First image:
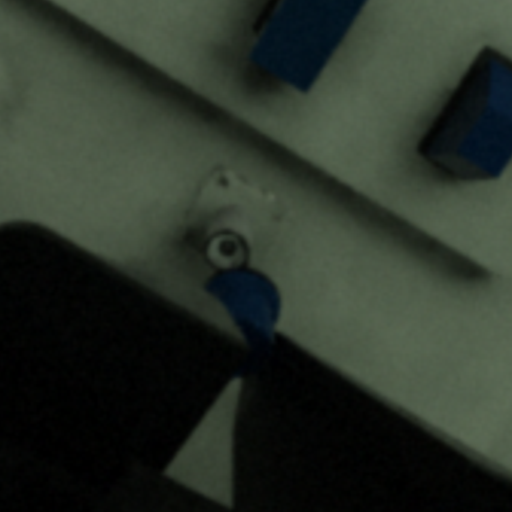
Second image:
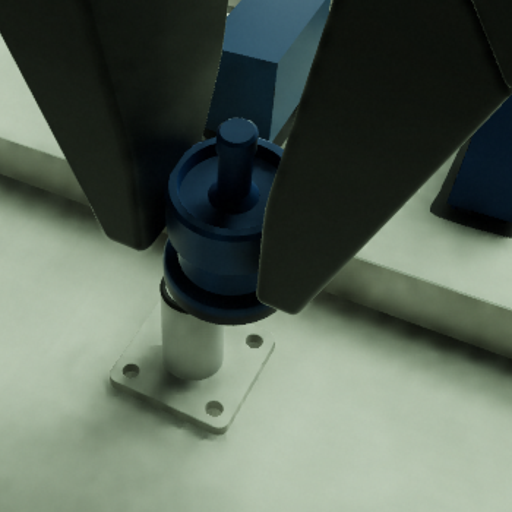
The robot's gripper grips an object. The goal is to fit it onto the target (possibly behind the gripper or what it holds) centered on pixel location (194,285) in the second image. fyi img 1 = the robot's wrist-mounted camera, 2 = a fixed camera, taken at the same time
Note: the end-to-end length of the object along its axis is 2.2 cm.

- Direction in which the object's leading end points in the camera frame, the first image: [0.09, -0.28, 0.96]
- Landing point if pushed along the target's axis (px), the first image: x=243, y=280
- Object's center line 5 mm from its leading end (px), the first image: x=237, y=315
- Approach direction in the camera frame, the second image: [0.11, 0.65, 0.75]
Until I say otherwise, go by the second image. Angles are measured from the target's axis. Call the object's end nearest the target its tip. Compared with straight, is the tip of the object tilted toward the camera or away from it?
The tip is tilted 7.9° away from the camera.
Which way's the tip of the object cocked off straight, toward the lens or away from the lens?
Away
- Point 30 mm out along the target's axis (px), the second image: x=198, y=79
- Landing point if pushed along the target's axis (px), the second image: x=225, y=319
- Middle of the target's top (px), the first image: x=226, y=252
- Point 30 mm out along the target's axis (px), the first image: x=210, y=322
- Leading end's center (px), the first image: x=240, y=299
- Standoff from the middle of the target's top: 0.0086 m
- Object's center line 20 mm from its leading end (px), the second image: x=236, y=147
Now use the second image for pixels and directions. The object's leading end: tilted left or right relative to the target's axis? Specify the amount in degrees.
Right, 0.6°
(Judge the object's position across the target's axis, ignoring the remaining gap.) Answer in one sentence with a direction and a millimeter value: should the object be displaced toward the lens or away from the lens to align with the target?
It should be displaced 5.2 mm away from the lens.
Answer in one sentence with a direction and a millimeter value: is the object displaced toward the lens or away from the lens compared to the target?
It is displaced 5.2 mm toward the lens.
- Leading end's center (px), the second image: x=229, y=271
